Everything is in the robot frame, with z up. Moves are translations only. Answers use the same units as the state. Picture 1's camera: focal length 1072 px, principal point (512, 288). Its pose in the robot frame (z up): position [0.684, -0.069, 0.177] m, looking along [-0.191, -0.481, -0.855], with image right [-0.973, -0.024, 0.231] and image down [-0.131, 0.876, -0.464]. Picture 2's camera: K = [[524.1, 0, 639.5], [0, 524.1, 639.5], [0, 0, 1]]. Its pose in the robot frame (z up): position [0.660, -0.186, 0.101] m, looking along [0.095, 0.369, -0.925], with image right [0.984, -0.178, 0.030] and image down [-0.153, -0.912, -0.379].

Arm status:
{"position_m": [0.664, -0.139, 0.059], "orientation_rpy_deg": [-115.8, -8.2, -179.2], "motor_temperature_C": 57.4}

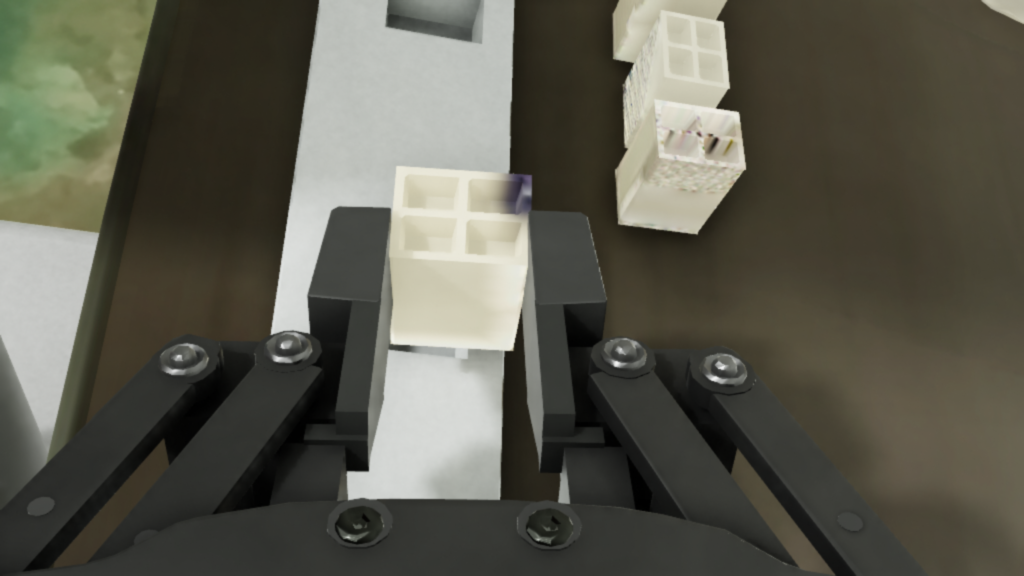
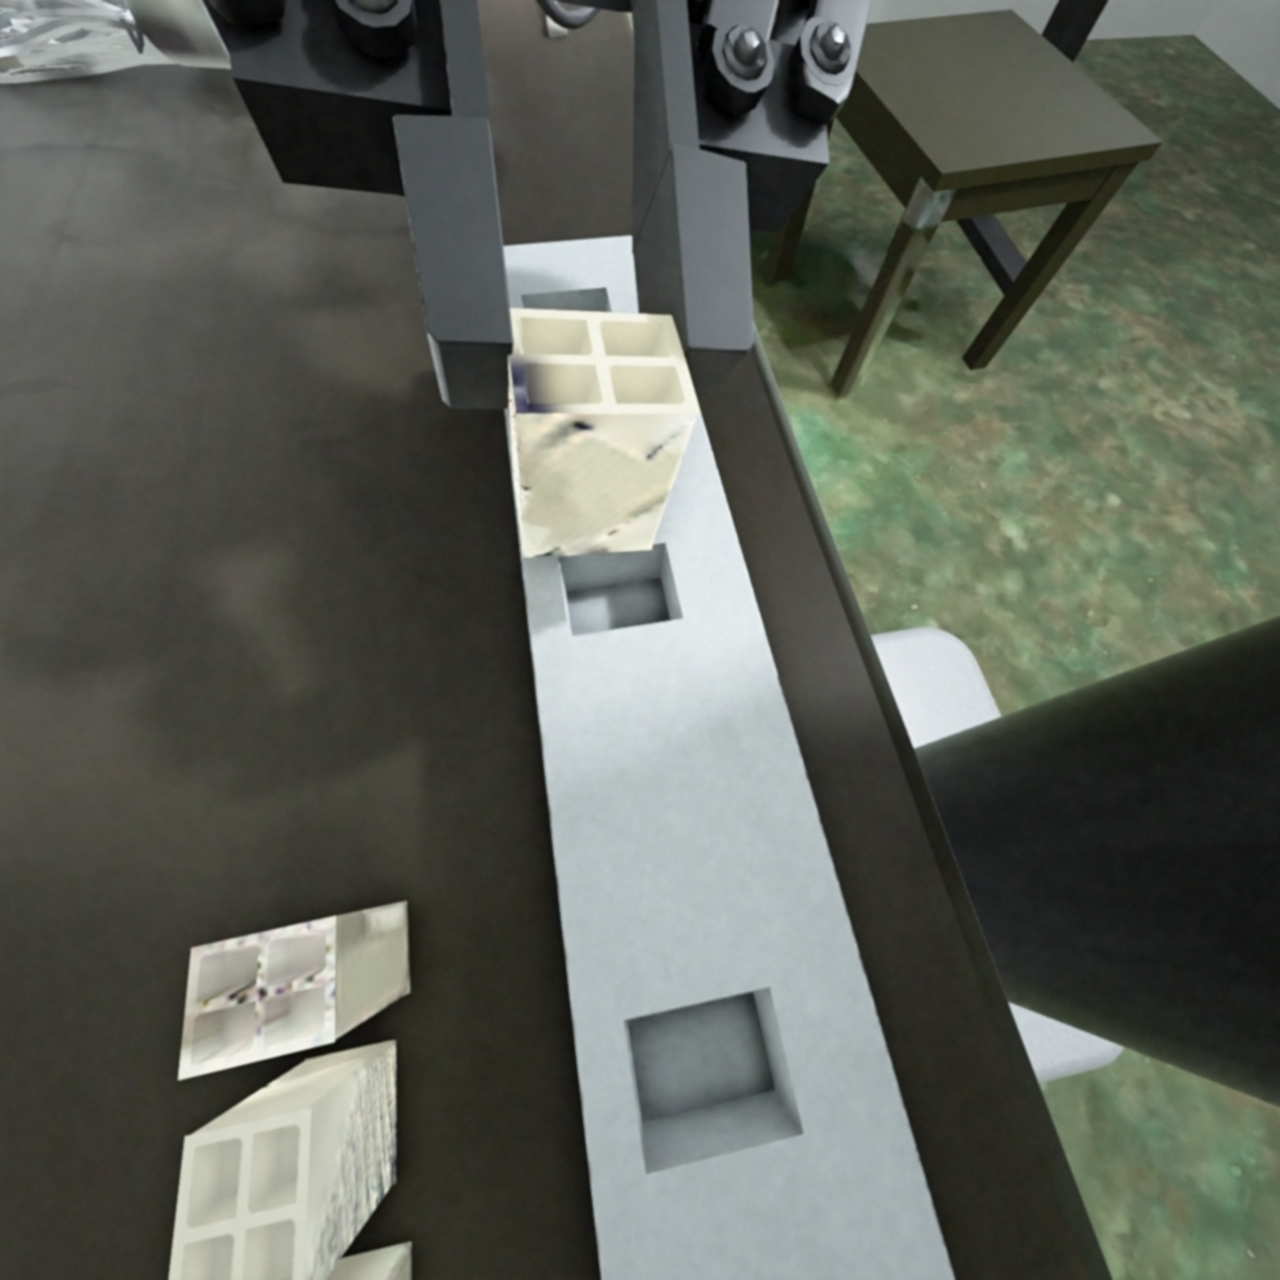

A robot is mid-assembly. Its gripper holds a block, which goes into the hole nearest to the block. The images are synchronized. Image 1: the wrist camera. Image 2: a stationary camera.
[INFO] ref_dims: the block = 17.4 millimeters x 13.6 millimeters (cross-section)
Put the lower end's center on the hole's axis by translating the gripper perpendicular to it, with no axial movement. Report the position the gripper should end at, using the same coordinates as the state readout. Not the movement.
[0.668, -0.144, 0.059]
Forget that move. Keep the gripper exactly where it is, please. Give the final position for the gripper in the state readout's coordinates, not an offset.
[0.664, -0.139, 0.059]
